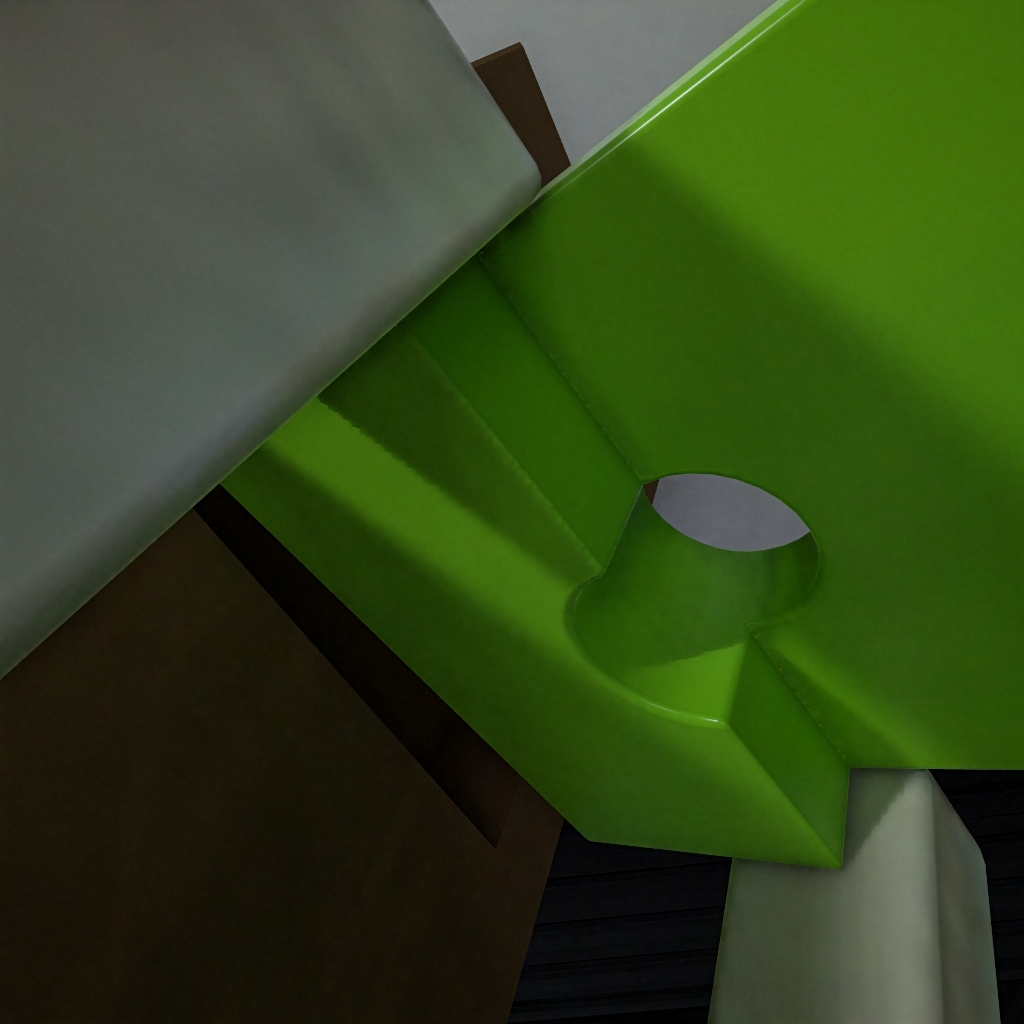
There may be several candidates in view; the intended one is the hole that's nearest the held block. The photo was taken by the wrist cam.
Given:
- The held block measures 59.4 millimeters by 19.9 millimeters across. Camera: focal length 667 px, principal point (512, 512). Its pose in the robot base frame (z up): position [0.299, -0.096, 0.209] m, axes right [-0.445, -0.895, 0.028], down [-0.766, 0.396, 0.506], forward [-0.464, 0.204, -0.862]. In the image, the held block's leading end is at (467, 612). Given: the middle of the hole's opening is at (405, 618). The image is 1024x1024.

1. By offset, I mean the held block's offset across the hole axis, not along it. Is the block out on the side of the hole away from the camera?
Yes

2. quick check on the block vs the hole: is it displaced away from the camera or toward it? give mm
away from the camera, 2.0 mm

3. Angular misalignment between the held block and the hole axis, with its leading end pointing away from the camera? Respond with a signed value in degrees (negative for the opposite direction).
12

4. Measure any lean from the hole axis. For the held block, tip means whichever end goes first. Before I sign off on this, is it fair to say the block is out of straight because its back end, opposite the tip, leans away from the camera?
No

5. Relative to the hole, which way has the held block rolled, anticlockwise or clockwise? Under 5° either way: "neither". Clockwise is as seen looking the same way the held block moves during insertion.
neither

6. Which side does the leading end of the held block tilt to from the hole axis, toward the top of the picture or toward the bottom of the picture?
down

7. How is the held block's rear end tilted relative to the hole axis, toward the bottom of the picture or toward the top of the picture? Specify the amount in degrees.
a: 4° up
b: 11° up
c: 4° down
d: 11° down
a

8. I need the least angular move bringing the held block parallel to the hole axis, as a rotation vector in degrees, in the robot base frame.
[6, -5, -10]

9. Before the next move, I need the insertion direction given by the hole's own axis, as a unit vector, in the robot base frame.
[0.00, 0.92, -0.40]

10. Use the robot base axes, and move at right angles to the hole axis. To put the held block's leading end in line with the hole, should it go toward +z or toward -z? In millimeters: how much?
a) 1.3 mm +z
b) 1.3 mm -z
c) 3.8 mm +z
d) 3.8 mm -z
a
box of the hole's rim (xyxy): [151, 341, 545, 849]
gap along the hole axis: 7.5 mm
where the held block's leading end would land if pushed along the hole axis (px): (416, 617)
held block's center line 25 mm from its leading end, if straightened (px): (685, 589)
